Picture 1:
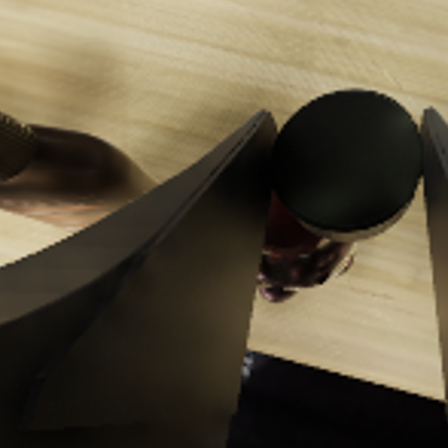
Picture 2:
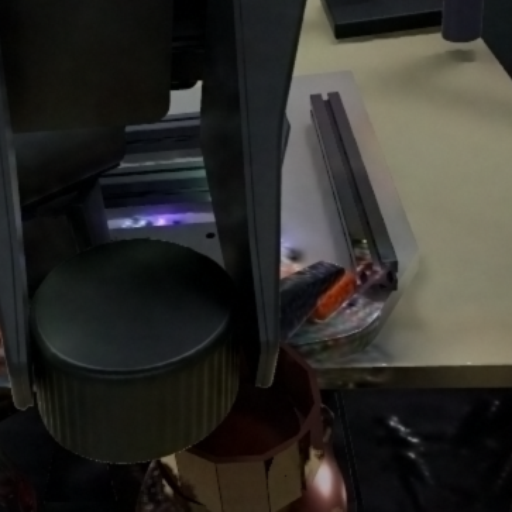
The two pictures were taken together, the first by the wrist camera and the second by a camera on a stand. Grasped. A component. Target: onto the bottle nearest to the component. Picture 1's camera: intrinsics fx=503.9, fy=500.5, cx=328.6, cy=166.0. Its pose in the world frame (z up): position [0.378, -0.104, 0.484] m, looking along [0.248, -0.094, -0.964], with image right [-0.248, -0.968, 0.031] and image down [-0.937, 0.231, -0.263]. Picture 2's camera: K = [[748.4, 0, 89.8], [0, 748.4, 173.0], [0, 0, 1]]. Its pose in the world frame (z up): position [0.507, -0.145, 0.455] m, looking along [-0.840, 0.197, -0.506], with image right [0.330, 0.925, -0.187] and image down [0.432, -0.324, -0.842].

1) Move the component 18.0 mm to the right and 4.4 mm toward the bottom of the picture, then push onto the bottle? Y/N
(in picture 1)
No. That move goes the wrong way. Swing the component's upper end 8° to the right, pivoting on its leading end. Move the component 18.0 mm to the left and 4.4 mm toward the bottom of the picture. Then slide it straight on.
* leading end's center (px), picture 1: (348, 172)
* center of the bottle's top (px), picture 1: (285, 196)
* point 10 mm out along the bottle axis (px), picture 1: (283, 188)
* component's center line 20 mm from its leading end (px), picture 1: (343, 153)
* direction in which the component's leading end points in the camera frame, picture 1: [0.10, 0.24, 0.97]
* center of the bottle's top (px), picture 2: (233, 392)
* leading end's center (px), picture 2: (139, 386)
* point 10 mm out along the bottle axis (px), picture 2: (228, 356)
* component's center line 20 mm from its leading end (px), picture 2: (136, 301)
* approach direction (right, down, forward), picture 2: [0.19, 0.84, 0.51]
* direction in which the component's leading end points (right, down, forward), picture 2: [0.06, 0.87, 0.48]
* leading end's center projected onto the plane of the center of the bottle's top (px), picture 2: (148, 427)
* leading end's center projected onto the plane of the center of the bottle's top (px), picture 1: (346, 182)
